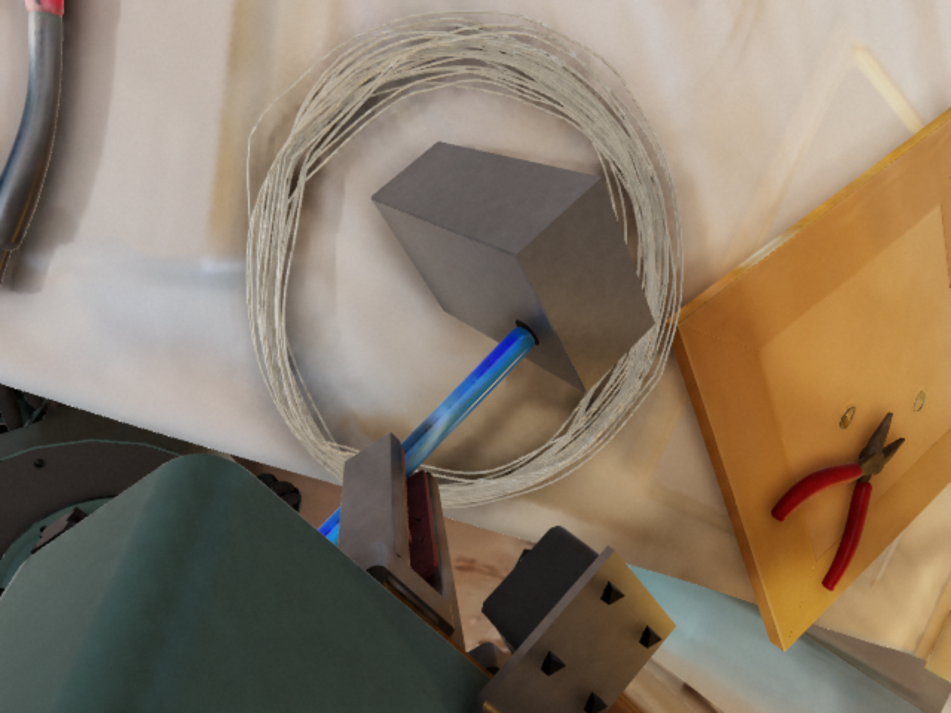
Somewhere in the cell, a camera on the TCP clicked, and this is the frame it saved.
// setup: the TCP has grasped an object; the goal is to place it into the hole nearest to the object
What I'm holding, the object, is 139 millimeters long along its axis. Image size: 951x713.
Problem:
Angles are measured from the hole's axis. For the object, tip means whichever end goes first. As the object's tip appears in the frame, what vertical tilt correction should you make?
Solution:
Tip tilted down
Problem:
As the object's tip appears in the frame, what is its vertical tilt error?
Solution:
Tip tilted up
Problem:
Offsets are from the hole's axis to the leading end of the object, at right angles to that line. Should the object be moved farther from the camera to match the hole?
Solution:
Yes
